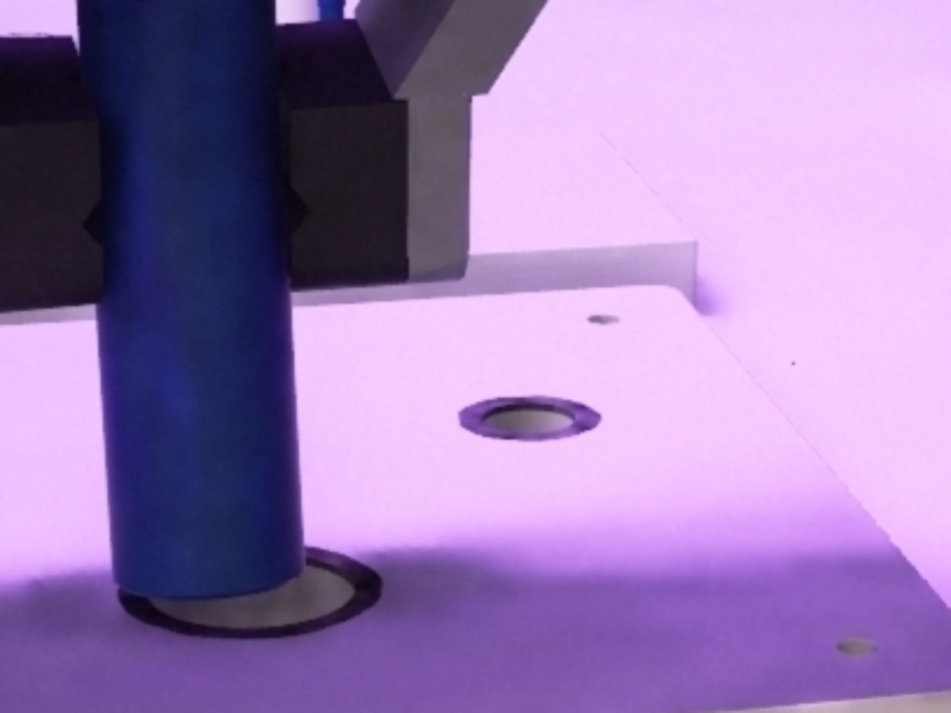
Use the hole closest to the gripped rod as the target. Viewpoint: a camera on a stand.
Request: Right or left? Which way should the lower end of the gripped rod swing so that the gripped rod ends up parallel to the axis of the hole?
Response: Left
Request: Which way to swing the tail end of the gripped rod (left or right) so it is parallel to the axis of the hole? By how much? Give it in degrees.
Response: Right, 2°
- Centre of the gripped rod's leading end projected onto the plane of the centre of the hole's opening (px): [210, 612]
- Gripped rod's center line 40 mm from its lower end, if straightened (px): [195, 101]
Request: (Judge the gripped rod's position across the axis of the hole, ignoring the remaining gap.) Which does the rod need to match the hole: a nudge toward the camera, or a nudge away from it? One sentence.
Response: It needs a nudge away from the camera.
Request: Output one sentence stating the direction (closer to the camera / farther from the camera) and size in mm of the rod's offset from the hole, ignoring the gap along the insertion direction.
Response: The rod is 4.9 mm closer to the camera.
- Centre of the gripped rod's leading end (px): [209, 577]
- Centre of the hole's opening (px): [251, 589]
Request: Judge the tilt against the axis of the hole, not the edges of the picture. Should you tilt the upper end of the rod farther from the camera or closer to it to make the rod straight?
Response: closer
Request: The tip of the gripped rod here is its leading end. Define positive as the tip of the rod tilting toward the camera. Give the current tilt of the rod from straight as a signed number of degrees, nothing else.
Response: 7
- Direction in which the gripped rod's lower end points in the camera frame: [0.02, 0.98, 0.21]
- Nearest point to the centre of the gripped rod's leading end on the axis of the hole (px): [250, 555]
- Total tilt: 7°
